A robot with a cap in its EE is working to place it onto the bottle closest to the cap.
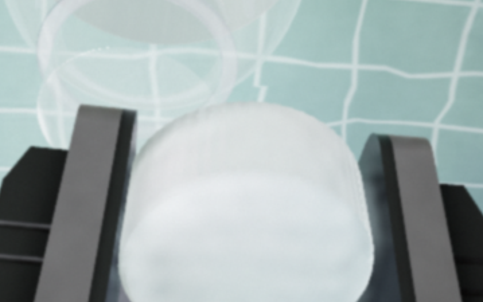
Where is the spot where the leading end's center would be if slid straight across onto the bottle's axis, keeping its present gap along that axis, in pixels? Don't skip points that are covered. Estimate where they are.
(117, 196)
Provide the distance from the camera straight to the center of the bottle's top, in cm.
11.6 cm
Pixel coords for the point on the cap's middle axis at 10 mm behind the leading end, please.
(246, 250)
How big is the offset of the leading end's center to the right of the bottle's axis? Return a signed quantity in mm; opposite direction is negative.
16.4
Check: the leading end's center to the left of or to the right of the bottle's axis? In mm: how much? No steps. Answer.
right, 16.4 mm
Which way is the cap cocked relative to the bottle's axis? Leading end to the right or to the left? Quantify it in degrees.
0°
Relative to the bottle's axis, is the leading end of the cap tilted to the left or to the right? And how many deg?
0°
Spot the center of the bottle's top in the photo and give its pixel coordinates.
(129, 120)
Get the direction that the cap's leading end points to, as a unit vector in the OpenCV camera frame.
[-0.05, -0.59, 0.81]
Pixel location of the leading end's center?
(244, 194)
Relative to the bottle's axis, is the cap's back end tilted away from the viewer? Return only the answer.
no
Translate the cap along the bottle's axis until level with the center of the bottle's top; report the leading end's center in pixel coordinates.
(244, 118)
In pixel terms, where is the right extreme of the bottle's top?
(220, 127)
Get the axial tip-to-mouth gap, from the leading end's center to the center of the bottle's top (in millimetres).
14.8 mm
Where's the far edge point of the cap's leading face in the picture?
(233, 273)
